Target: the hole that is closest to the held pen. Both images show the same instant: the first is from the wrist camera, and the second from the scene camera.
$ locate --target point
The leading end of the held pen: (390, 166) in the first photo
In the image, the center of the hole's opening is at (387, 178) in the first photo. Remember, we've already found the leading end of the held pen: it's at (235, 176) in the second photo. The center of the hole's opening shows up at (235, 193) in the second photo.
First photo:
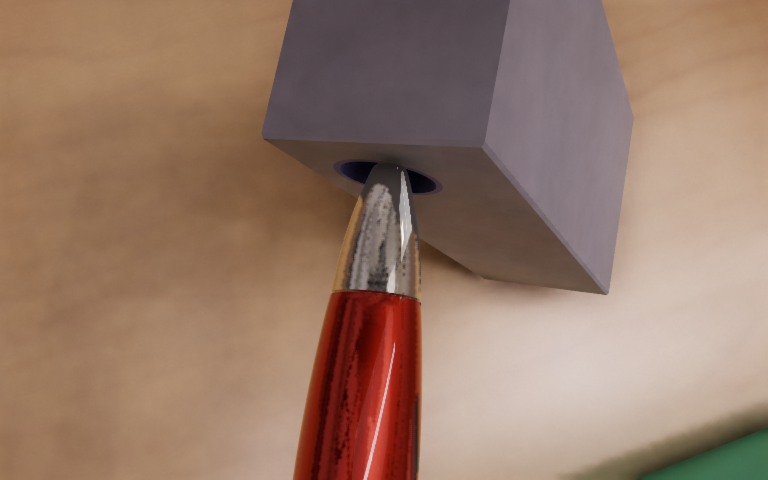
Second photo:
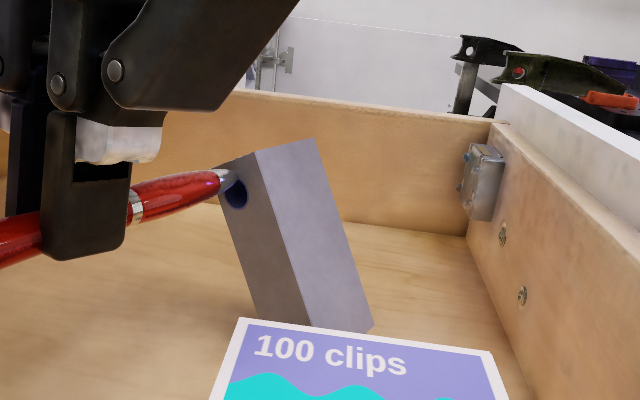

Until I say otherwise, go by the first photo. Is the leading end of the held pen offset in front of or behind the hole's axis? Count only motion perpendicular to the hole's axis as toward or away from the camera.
in front

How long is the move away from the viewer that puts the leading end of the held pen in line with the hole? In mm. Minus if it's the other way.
7.3

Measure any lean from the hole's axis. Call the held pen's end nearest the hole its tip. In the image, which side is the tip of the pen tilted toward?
Left

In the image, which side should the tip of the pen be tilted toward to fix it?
Right

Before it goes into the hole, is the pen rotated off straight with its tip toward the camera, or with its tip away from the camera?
It's rotated with its tip away from the camera.
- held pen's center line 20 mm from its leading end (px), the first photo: (372, 342)
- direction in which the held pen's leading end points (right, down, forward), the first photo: [0.10, -0.97, 0.20]
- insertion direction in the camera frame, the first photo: [0.19, -0.97, 0.17]
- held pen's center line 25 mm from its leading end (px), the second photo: (192, 188)
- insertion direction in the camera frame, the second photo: [0.56, -0.23, 0.80]
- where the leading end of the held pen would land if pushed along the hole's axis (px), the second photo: (236, 175)
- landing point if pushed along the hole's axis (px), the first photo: (391, 162)
